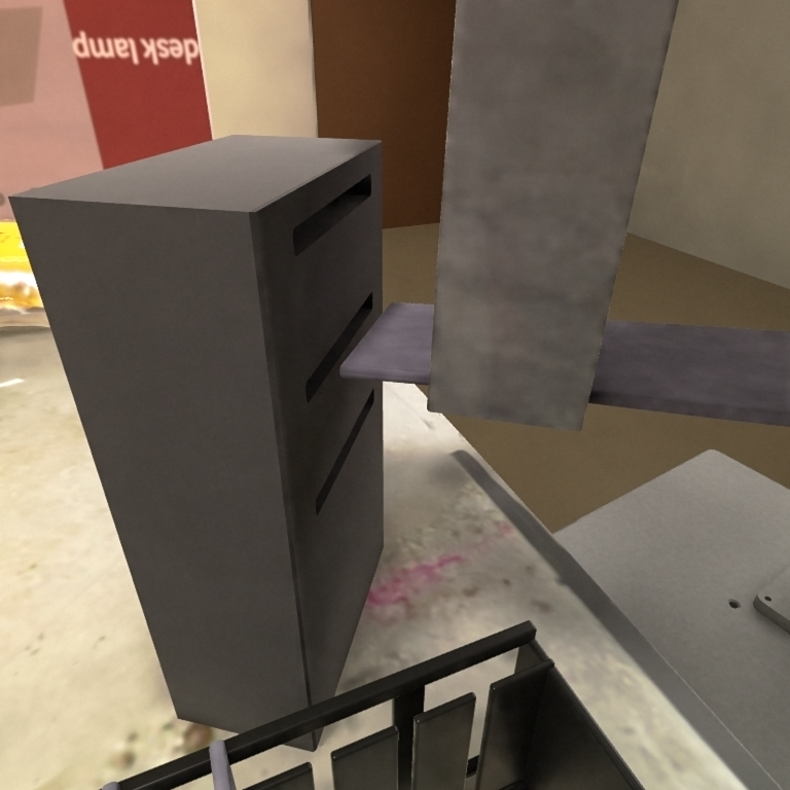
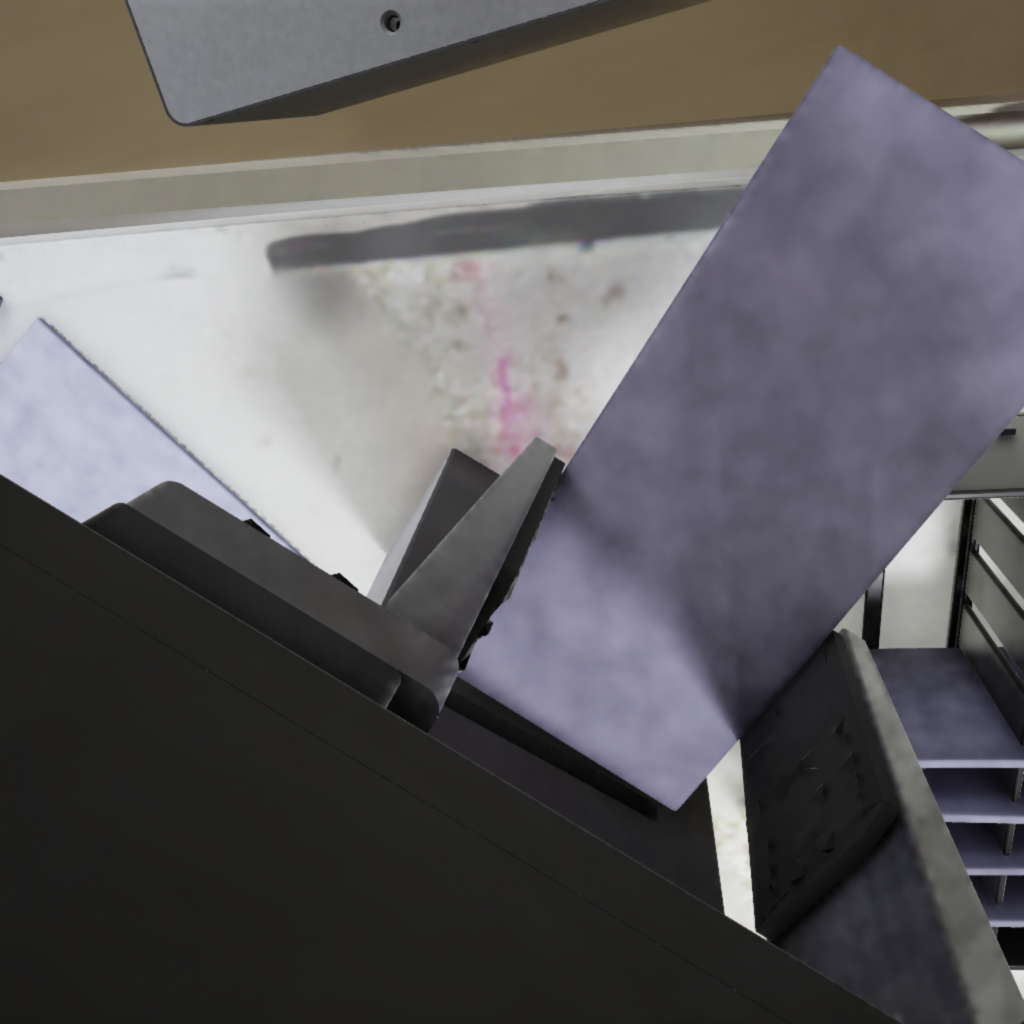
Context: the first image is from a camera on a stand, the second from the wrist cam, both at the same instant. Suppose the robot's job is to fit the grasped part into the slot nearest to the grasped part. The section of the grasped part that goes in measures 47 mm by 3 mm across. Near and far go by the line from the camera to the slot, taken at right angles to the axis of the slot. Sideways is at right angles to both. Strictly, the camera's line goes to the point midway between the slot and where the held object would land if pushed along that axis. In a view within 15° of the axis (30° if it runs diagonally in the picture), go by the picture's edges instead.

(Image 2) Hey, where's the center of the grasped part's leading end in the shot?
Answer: (558, 736)
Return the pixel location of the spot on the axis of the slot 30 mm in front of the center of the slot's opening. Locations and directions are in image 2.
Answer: (638, 626)
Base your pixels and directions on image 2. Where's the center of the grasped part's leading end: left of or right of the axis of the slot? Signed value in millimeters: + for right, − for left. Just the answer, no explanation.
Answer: 1.1
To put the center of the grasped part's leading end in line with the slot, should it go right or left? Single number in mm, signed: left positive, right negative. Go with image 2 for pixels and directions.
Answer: 1.1
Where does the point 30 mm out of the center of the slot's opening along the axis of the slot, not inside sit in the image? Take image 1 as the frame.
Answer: (480, 354)
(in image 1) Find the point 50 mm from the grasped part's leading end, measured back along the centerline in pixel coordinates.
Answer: (607, 355)
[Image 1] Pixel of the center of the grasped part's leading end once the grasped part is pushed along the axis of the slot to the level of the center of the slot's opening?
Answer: (343, 331)
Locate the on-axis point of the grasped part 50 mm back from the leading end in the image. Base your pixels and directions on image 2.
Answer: (729, 506)
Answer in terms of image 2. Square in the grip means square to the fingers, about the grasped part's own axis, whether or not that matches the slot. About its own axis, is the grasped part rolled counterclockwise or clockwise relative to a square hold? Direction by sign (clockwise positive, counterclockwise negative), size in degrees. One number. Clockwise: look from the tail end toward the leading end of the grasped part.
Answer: 1
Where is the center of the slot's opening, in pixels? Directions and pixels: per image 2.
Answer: (540, 748)
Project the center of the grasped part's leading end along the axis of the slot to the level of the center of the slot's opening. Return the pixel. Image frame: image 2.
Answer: (541, 758)
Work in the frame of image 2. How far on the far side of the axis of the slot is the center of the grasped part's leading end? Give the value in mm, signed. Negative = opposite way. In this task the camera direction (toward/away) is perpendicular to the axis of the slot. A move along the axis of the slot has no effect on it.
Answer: -2.0
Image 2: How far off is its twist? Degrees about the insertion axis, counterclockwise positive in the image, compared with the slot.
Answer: -7
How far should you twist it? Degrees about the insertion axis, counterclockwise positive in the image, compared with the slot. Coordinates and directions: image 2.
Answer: +7
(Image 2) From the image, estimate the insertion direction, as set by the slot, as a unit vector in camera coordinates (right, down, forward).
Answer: [-0.51, 0.76, 0.40]
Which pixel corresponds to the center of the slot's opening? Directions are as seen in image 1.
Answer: (344, 339)
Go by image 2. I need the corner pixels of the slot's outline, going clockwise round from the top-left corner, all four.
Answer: (421, 673), (656, 804), (658, 823), (415, 689)
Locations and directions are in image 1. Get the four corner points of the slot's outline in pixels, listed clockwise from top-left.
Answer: (372, 290), (372, 308), (307, 405), (305, 383)
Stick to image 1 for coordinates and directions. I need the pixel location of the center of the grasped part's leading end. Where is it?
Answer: (368, 333)
